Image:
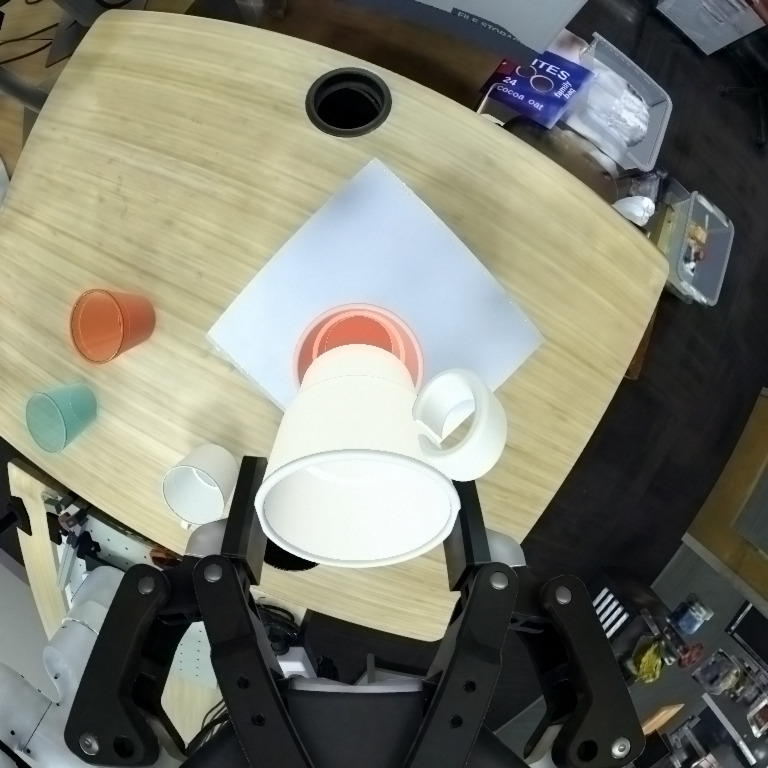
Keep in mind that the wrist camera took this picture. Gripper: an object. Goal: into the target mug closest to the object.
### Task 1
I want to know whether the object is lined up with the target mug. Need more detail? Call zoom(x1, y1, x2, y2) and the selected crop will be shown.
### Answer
zoom(150, 220, 560, 630)
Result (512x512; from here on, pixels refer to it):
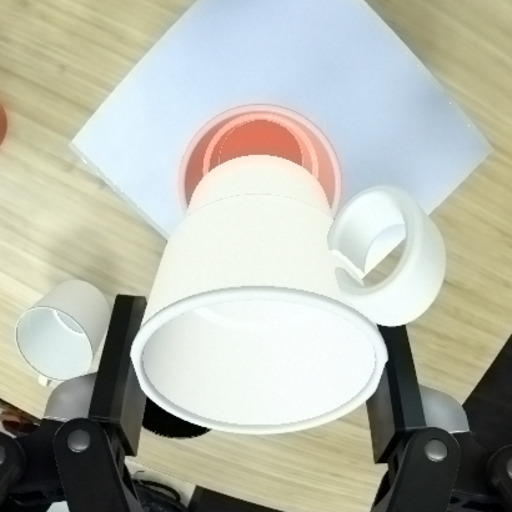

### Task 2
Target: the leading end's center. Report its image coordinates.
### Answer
[259, 211]

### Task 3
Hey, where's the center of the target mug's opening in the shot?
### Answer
[260, 187]

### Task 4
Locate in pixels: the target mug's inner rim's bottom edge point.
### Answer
[261, 259]

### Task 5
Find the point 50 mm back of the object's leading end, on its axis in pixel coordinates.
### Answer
[258, 327]

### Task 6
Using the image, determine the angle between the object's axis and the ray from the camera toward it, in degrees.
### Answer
38°

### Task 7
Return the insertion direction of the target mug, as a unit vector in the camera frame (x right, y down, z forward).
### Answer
[-0.06, -0.24, 0.97]

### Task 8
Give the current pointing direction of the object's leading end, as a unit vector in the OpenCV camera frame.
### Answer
[-0.05, -0.60, 0.80]

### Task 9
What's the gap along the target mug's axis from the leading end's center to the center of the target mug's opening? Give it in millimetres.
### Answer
Can't tell exactly from nearly end-on: roughly 12 to 31 mm. A look from the side would help.

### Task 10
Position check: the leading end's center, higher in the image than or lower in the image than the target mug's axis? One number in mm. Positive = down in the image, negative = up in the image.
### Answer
4.7

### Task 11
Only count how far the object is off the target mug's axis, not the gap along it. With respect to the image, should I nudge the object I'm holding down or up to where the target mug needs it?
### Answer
up

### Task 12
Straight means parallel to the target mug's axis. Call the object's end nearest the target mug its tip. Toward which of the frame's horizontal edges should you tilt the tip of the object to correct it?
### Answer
Toward the bottom edge

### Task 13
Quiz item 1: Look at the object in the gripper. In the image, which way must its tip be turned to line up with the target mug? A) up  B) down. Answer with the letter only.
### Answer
B
